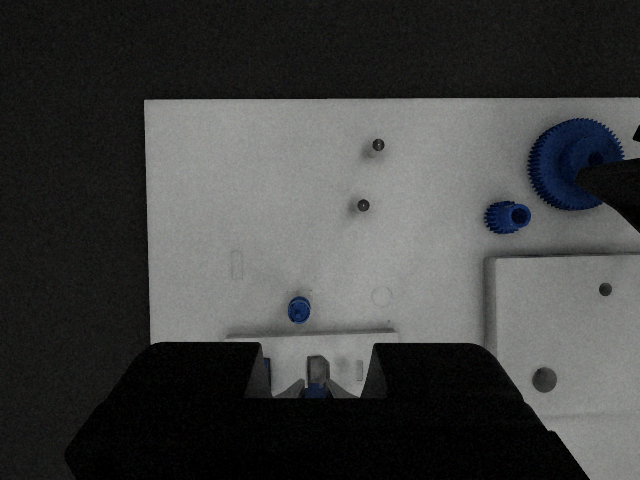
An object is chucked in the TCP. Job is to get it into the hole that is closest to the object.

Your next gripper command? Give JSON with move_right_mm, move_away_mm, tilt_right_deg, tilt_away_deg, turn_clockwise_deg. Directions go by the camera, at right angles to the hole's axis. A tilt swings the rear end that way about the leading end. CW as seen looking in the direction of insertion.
{"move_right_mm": 2.7, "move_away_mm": 0.2, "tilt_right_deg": 1, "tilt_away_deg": 2, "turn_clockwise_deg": 0}
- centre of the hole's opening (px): [318, 373]
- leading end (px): [315, 398]
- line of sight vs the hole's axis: 24.4 deg
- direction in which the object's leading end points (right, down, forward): [-0.02, 0.02, 1.00]
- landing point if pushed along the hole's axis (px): [314, 373]
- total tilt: 2.1 deg
